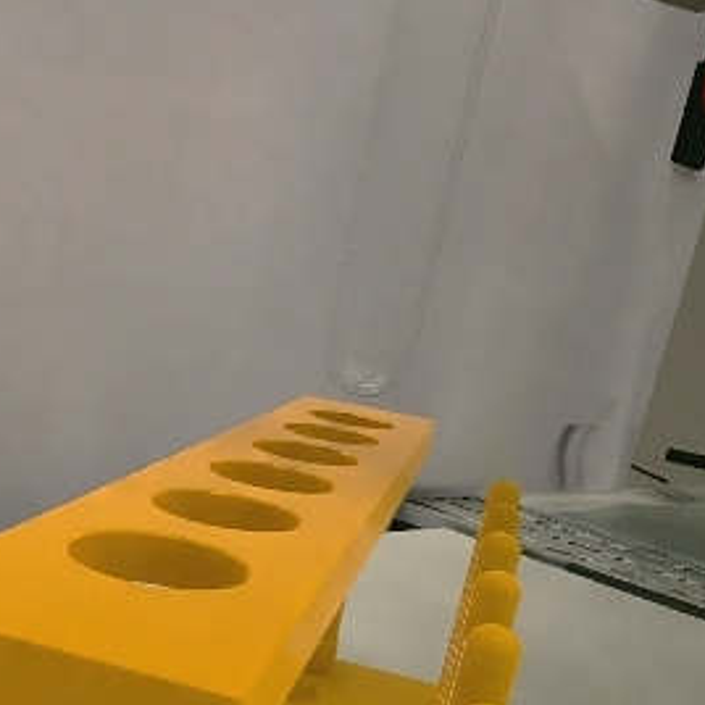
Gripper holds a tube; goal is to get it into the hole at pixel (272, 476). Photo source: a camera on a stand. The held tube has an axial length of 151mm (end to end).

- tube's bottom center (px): (357, 396)
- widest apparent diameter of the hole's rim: 126 px
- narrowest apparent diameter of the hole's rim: 24 px
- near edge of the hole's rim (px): (267, 488)
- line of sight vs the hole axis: 79°
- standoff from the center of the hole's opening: 16.7 mm
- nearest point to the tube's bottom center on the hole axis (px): (290, 381)
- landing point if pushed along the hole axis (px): (337, 493)

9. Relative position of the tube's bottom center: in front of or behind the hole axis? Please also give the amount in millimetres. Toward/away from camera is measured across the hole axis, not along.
Can't tell exactly from this view: probably between 13.0 mm in front and 2.0 mm in front. A closer look or another angle would help.

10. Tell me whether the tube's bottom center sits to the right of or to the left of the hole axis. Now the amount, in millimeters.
11.6 mm right

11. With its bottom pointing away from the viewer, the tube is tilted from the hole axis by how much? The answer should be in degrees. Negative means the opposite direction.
1

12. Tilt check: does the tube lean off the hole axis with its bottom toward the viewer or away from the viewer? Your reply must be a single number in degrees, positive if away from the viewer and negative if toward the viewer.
1
